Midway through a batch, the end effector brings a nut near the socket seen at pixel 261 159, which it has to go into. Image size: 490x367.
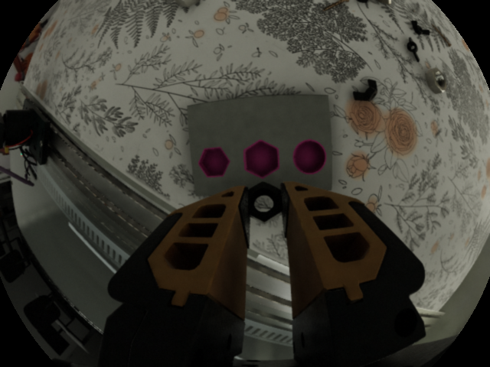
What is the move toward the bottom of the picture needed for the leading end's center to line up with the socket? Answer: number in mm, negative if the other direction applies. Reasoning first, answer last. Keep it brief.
Leading end at x=264, y=205, socket at x=261, y=159
Gap along the axis ≈ 26.3 mm
Pushed straight in, it lands at x=264, y=192
Its miss has a component of 33.1 px toward the bottom of the picture
Scale that way ≈ 1.52 px/mm
Offset = 33.1 / 1.52 = 21.8 mm
=> -21.8

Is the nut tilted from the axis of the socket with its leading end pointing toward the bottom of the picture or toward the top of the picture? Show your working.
Leading end at x=264, y=205
10 mm back along its center line: x=263, y=201
If it were straight, that would be at x=263, y=212
The difference has a component of 10.4 px toward the top of the picture
At about 2.0 px/mm, that's 10.4 / 2.0 = 5.2 mm
Its rear end leans asin(5.2 / 10) = 31° that way, so its leading end points toward the bottom of the picture
=> Down

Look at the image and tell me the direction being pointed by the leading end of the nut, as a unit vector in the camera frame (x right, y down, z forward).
[0.12, 0.33, 0.94]

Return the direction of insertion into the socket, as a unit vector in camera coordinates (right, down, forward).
[0.12, -0.21, 0.97]

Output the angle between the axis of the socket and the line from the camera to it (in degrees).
5°

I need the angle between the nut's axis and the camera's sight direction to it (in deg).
12°

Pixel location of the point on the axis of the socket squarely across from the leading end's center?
x=260, y=163
